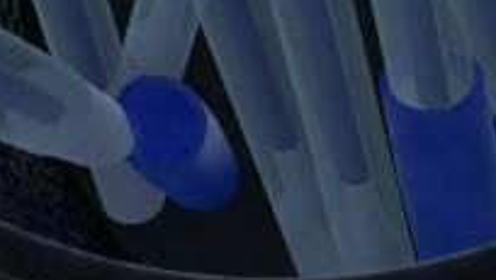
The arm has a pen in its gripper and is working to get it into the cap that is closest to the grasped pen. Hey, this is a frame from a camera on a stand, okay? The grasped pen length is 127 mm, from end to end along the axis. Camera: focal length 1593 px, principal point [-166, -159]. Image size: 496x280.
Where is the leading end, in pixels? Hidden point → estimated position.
[135, 150]

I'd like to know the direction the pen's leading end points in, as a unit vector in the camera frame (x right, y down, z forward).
[0.44, 0.30, 0.85]

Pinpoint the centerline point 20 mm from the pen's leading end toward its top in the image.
[67, 117]

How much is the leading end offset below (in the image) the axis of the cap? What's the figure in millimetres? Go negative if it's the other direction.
3.0

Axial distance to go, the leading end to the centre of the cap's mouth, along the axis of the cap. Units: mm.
Can't tell exactly when looking along the axis: about 0 to 11 mm. A look from the side would help.

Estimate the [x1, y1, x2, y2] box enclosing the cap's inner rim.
[118, 84, 196, 163]

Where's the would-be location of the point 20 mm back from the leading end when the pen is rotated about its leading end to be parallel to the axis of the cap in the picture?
[97, 114]

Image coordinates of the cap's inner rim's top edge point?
[154, 83]

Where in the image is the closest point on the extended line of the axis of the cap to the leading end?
[152, 117]

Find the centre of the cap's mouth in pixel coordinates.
[157, 123]

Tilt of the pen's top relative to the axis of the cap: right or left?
Left

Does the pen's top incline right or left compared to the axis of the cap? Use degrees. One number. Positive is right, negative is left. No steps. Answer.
-7
